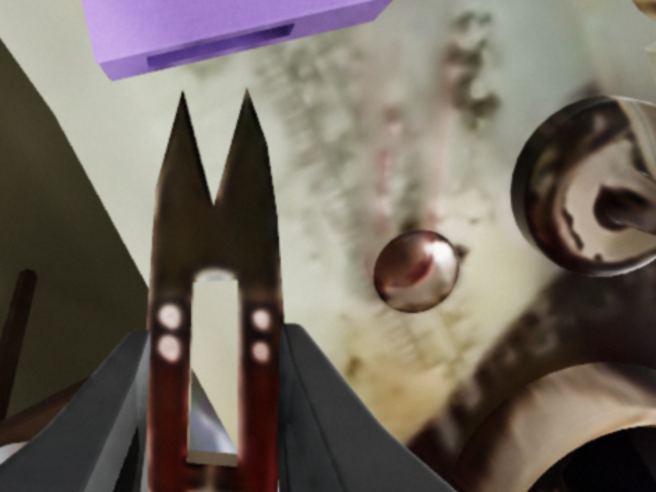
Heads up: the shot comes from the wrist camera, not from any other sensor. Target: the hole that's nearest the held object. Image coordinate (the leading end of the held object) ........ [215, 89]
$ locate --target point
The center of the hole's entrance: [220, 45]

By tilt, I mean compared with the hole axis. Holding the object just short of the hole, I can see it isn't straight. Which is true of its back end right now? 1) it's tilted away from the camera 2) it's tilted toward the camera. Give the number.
2
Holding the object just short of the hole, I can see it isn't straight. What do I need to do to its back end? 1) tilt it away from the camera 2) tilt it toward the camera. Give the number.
1
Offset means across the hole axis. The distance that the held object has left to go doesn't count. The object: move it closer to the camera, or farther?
Closer
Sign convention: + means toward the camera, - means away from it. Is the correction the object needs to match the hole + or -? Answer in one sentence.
The correction is +.
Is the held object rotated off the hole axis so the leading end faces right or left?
right
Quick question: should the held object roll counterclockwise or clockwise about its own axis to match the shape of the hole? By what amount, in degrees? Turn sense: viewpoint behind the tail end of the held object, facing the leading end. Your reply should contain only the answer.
clockwise, 3 degrees
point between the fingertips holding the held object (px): [213, 357]
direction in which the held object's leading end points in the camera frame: [0.01, -0.99, 0.12]
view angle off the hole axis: 77 degrees
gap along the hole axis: 5 mm
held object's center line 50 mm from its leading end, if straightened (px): [284, 373]
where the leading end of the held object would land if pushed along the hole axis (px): [209, 64]
